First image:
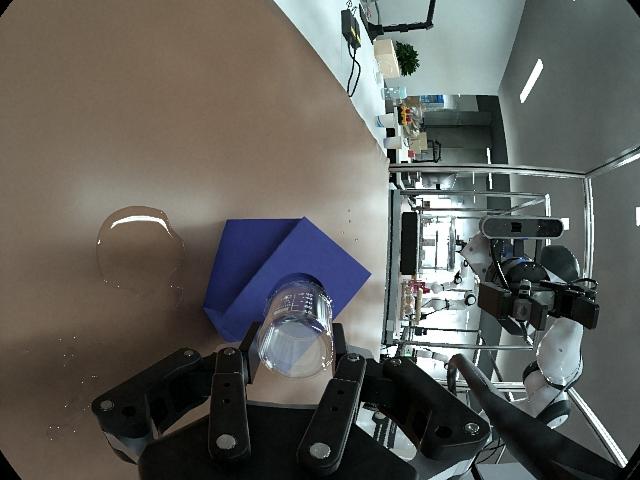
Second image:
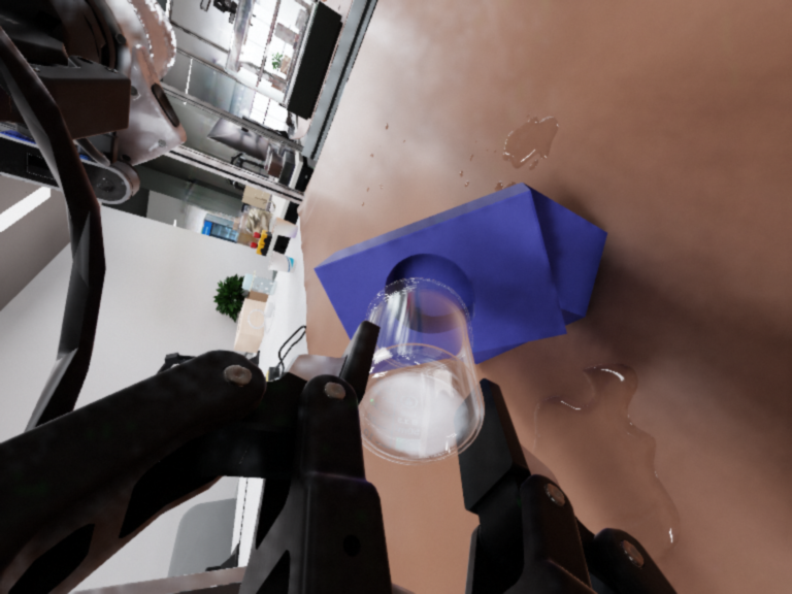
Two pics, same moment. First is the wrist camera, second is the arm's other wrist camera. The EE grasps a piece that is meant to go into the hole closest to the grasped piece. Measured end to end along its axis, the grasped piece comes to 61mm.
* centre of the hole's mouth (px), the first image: [296, 300]
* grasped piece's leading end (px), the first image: [298, 311]
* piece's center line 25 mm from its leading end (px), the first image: [296, 325]
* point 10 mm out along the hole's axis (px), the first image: [296, 303]
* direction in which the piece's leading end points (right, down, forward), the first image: [-0.01, -0.12, 0.99]
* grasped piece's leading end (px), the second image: [420, 327]
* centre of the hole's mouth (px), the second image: [430, 298]
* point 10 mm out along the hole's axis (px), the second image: [427, 305]
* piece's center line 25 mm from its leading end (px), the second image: [420, 357]
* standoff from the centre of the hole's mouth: 34 mm
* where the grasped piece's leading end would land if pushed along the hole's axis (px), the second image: [429, 297]
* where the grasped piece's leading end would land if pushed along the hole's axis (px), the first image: [296, 300]
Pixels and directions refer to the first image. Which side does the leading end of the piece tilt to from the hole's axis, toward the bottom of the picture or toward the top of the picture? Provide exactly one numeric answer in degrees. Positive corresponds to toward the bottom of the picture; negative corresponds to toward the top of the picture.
-6
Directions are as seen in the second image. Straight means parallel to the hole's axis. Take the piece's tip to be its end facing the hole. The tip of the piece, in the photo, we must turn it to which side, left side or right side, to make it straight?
right
